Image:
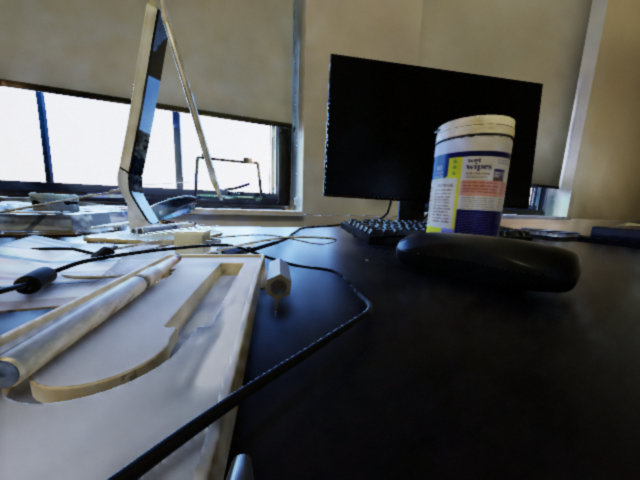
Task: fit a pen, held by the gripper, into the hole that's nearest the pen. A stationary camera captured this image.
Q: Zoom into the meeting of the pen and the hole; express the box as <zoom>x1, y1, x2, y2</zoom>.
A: <zoom>130, 220, 390, 480</zoom>
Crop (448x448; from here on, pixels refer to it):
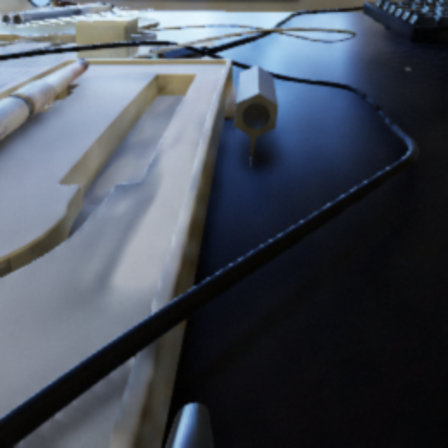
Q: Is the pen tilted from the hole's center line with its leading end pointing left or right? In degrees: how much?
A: Unclear from this view: probably between 23 deg left and 23 deg right. A closer look or another angle would help.
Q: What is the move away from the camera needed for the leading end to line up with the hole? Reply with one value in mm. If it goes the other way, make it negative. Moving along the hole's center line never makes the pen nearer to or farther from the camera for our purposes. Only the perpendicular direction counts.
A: -4.6
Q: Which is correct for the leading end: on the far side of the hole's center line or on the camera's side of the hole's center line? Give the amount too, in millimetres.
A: Far side, 4.6 mm
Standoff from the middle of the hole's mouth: 95.4 mm
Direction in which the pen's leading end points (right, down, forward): [-0.22, -0.10, 0.97]
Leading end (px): (192, 417)
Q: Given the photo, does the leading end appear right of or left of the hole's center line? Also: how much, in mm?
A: Left, 8.2 mm
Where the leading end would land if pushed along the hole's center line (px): (231, 128)
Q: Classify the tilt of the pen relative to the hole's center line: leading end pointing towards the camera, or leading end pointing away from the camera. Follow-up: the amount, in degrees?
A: Can't tell exactly from this view: probably between 15 deg towards and 31 deg away. A closer look or another angle would help.
